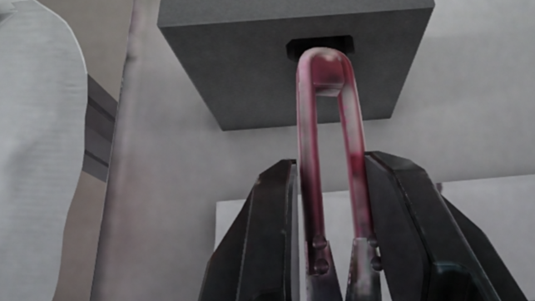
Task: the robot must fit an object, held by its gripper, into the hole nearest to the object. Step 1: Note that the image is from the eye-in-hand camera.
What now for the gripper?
Twist the object 13° counterclockwise, as seen from its tail end. Then push it straight in.
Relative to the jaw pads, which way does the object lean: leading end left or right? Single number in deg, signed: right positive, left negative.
0
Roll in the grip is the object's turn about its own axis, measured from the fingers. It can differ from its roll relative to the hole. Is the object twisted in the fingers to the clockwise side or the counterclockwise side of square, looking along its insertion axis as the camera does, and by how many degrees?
the clockwise side, 14 degrees
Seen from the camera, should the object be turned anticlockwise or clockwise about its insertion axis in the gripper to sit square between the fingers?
Anticlockwise
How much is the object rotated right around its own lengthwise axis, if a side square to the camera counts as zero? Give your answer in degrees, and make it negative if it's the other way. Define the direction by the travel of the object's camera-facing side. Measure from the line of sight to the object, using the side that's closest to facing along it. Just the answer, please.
+17
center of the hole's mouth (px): (321, 49)
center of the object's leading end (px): (323, 51)
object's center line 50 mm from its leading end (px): (335, 194)
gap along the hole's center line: 1.2 mm
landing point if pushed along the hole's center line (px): (322, 48)
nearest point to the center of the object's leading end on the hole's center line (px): (321, 52)
